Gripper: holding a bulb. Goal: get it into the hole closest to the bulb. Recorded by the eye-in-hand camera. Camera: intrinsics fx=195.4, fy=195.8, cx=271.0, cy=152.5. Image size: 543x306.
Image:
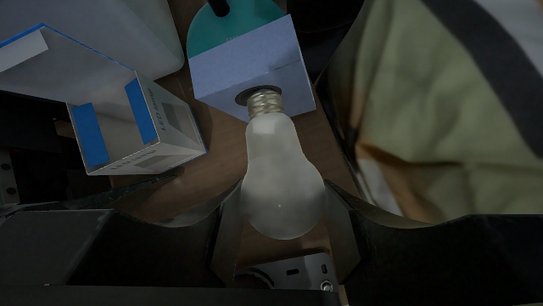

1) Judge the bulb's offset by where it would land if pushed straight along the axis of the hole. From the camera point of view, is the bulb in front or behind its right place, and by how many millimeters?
In front, 12.7 mm
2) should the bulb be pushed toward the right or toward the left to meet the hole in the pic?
toward the left
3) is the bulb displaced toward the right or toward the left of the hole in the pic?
toward the right
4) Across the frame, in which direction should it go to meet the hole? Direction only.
left
